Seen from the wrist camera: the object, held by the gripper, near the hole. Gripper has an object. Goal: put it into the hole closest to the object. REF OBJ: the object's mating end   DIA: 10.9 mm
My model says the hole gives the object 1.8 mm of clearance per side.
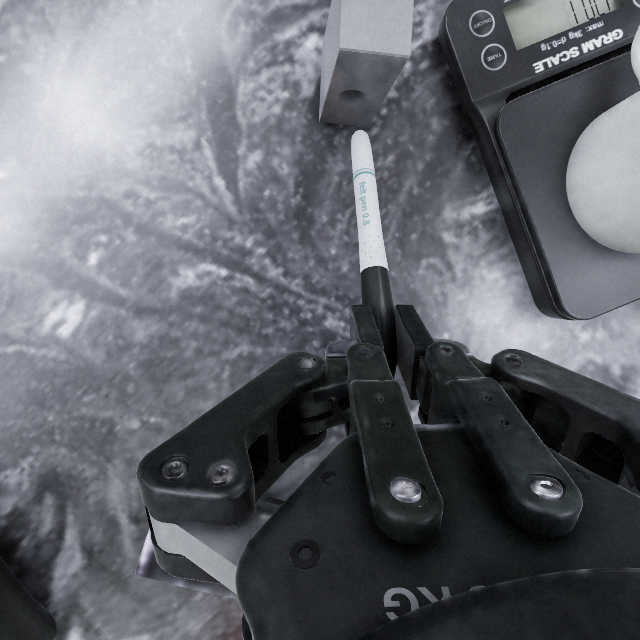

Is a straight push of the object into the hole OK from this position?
Not yet. Tilt the object's tail end 6 degrees left and 30 degrees farther from the camera, pivoting on its leading end. Shift the object 4.7 mm left and 9.2 mm closer to the camera. Then slide it straight in.

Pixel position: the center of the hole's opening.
[352, 96]

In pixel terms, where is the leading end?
[359, 134]

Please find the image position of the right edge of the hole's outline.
[366, 97]

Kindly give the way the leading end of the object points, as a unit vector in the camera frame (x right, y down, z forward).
[-0.04, -0.90, 0.43]

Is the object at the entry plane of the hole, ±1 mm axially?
No

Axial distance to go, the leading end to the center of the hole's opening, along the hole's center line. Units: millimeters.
14.8 mm

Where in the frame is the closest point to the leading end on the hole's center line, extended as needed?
[350, 127]

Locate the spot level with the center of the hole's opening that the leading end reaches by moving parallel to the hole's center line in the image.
[361, 105]
